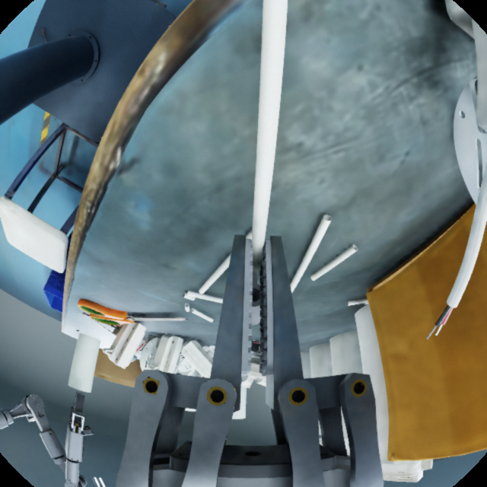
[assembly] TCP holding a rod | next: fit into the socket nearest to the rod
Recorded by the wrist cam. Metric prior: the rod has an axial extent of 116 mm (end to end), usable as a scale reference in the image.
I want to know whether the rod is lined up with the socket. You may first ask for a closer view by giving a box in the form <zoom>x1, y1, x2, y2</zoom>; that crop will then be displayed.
<zoom>200, 200, 320, 320</zoom>
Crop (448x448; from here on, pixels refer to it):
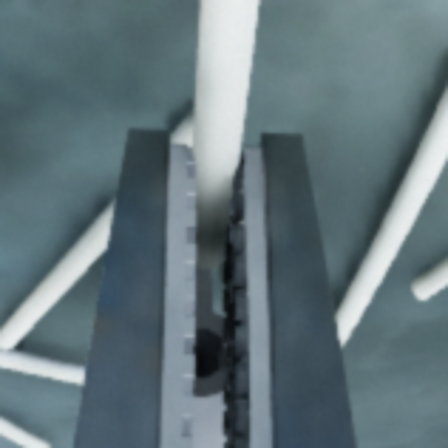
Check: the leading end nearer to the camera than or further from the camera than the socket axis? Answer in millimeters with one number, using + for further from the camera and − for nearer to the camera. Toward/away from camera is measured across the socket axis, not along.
-3.6
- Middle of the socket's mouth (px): (198, 352)
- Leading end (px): (205, 252)
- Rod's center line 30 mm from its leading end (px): (221, 96)
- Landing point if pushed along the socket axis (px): (198, 371)
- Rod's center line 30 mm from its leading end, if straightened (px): (214, 98)
